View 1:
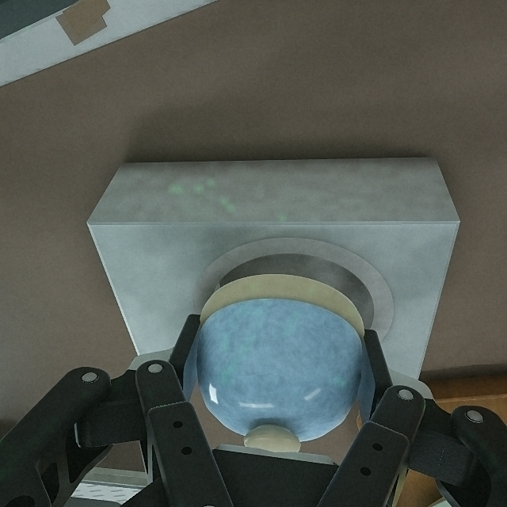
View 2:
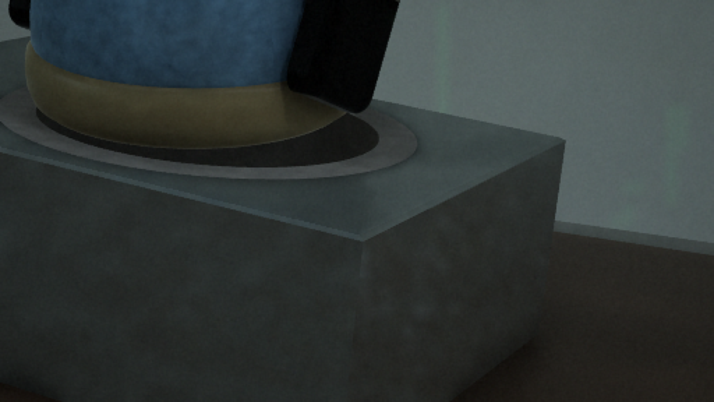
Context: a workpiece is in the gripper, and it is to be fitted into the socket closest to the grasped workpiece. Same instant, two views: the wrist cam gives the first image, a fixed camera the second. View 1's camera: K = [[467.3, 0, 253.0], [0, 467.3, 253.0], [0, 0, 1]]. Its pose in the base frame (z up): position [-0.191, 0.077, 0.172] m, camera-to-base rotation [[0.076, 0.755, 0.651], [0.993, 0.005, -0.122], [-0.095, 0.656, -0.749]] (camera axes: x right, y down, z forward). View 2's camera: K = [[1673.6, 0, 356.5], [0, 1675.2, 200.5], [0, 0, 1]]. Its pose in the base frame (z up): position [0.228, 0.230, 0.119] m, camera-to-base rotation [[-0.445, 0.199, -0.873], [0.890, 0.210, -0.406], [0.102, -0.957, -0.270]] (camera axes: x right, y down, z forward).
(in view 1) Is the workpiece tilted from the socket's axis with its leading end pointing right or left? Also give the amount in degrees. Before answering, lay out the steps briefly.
Leading end at [281, 320]
50 mm back along its center line: [271, 446]
If it were straight, that would be at [273, 438]
The difference has a component of 1.7 px left
At about 3.04 px/mm, that's 1.7 / 3.04 = 0.6 mm
Its rear end leans asin(0.6 / 50) = 1° that way, so its leading end points right
Answer: right, 1°
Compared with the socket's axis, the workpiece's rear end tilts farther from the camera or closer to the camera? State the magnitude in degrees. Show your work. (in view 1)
If it were straight, the workpiece would be seen about 49° from end-on
It's seen about 56° from end-on
Its rear end leans 56 - 49 = 7° farther from the camera, so its leading end points closer to the camera
Answer: farther, 7°
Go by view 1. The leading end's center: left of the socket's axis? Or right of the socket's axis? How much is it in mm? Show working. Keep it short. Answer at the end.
Leading end at [281, 320], socket at [291, 314]
Gap along the axis ≈ 4.0 mm
Pushed straight in, it lands at [282, 313]
Its miss has a component of 9.2 px left
Scale that way ≈ 2.44 px/mm
Offset = 9.2 / 2.44 = 3.8 mm
Answer: left, 3.8 mm
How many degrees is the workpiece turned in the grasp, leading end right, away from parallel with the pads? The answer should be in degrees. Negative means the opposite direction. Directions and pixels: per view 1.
0
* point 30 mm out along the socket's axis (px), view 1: [288, 376]
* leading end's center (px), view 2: [195, 97]
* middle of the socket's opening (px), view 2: [209, 121]
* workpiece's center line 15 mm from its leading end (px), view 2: [195, 22]
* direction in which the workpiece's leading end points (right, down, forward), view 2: [-0.03, 0.93, 0.37]
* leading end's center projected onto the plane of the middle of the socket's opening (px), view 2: [194, 117]
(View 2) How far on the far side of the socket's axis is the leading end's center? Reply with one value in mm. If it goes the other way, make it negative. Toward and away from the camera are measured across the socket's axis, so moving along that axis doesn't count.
2.3
